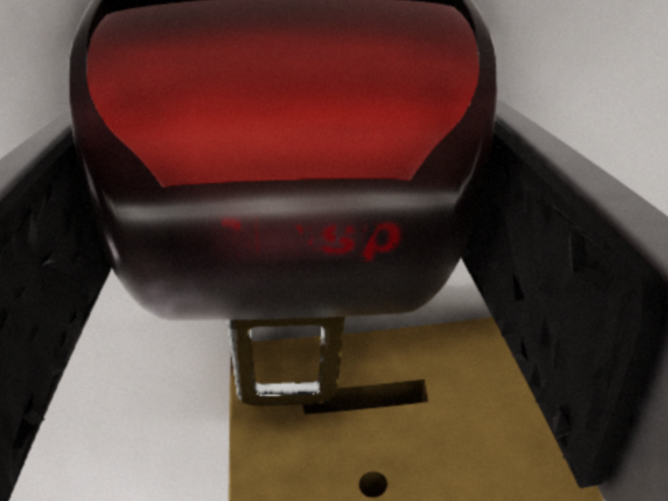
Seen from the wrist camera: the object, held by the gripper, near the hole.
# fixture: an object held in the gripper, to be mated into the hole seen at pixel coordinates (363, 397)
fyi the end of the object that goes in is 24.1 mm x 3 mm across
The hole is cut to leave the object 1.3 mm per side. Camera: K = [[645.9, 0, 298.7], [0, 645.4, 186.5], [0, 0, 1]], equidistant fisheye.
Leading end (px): (287,400)
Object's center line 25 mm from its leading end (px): (286,331)
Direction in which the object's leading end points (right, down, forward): [-0.01, 0.75, 0.66]
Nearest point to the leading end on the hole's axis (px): (363,394)
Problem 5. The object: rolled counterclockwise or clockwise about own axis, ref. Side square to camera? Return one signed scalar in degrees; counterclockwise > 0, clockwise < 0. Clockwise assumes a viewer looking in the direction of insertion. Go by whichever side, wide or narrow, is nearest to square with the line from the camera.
1
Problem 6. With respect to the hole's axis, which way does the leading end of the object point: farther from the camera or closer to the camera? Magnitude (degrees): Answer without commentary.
2 degrees closer
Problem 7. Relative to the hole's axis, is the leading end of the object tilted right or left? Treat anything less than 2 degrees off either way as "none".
Left
